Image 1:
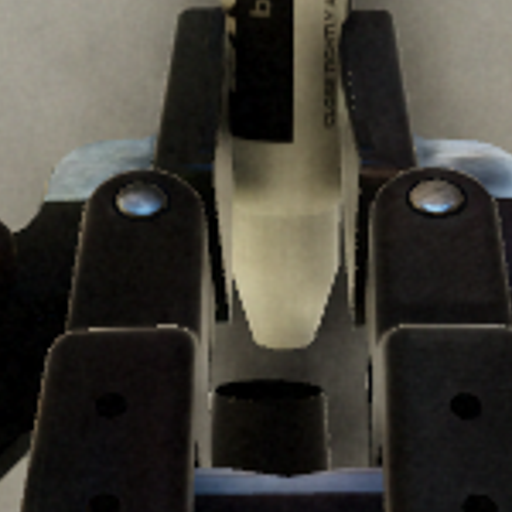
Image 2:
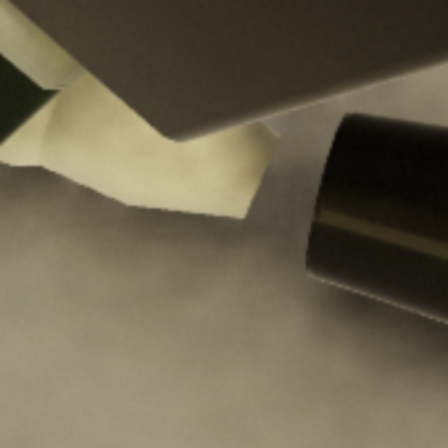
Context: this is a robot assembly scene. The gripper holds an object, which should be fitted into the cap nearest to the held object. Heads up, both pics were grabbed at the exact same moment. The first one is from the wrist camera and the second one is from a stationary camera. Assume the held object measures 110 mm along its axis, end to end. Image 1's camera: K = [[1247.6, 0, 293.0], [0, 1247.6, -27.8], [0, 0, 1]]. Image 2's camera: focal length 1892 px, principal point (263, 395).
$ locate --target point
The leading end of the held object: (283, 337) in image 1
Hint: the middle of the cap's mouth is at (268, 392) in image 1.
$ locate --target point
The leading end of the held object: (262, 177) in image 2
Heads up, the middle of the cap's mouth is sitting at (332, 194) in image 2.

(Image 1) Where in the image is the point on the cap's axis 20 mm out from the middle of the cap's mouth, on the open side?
(270, 237)

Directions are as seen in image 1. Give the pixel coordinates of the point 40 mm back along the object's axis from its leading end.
(286, 41)

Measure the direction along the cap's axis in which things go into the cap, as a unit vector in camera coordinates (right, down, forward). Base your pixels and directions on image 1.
[-0.01, 0.99, -0.14]

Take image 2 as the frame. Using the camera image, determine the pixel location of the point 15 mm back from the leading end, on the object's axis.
(109, 107)

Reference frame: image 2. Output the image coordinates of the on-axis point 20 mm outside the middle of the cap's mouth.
(116, 141)

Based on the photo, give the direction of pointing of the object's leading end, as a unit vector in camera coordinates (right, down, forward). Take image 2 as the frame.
[0.91, 0.41, 0.05]

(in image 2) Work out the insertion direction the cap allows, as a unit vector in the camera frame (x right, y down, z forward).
[0.96, 0.25, -0.13]

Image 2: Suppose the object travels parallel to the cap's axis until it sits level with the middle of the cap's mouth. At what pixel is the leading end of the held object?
(335, 195)

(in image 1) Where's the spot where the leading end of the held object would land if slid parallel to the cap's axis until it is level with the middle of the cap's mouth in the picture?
(283, 390)

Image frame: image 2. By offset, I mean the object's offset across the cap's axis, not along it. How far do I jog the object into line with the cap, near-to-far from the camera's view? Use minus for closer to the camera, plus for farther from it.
-3 mm

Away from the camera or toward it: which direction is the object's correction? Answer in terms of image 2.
Toward the camera.

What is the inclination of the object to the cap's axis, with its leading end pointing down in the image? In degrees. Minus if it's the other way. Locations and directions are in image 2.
11

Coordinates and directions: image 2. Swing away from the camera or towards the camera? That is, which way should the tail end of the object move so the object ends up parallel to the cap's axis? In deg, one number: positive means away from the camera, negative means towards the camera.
9

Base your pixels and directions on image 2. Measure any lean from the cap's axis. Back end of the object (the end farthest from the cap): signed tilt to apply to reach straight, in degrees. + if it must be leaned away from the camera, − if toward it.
9°
